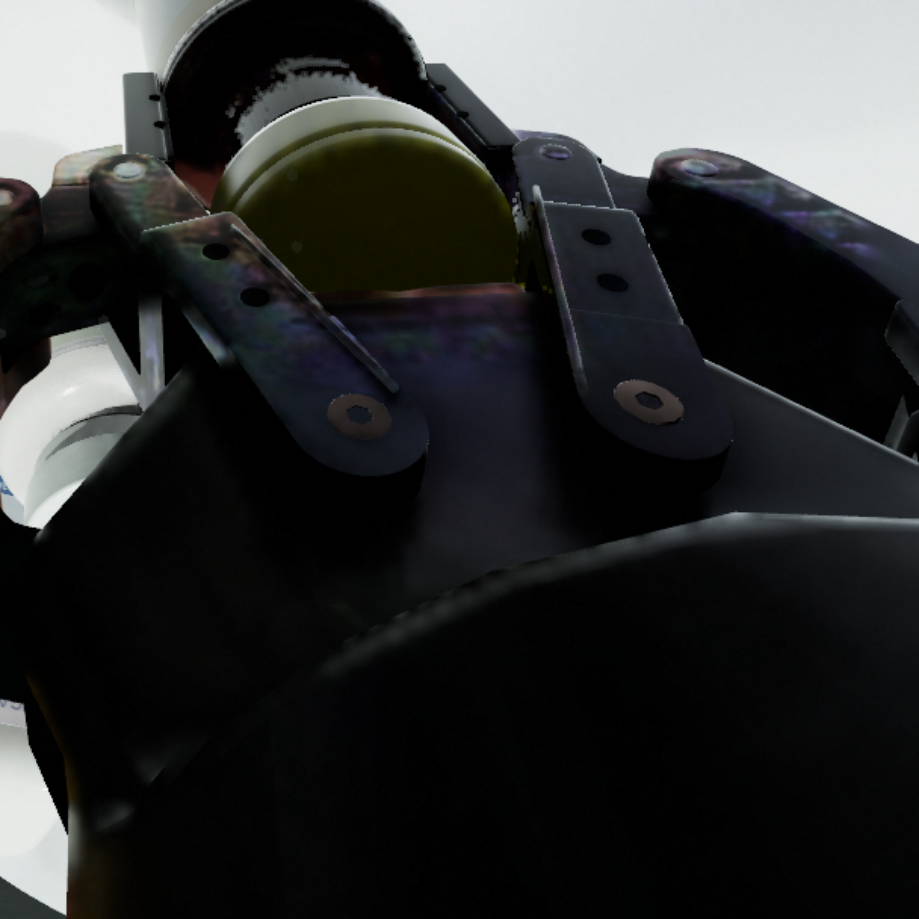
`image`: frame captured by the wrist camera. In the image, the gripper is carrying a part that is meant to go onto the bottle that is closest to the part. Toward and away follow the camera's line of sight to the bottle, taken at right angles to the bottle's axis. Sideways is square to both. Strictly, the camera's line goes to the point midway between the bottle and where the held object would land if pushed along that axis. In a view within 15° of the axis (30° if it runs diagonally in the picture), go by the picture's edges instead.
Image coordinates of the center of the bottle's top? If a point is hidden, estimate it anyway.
(331, 188)

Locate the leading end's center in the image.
(343, 221)

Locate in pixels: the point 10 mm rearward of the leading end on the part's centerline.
(362, 260)

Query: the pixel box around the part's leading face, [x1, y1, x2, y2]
[208, 96, 478, 331]

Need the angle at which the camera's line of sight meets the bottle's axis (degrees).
35.9°

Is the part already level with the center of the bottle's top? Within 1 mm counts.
no

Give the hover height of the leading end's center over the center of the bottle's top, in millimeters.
10.8 mm

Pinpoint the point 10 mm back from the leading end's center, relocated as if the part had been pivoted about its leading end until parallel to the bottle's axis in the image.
(364, 263)

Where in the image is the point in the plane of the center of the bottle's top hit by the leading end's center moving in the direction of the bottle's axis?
(324, 181)

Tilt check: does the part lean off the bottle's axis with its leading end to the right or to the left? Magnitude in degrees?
right, 0.5°

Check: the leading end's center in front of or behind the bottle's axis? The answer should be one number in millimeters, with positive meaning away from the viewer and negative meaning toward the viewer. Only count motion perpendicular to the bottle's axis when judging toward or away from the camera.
-1.7

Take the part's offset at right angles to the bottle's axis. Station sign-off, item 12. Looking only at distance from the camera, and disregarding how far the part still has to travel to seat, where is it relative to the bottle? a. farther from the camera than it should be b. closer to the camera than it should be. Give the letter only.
b

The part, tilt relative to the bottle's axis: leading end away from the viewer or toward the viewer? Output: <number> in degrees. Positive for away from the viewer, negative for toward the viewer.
3.1

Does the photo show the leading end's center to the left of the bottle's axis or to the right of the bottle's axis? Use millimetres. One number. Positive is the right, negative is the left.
-0.6

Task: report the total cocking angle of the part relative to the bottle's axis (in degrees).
3.2°
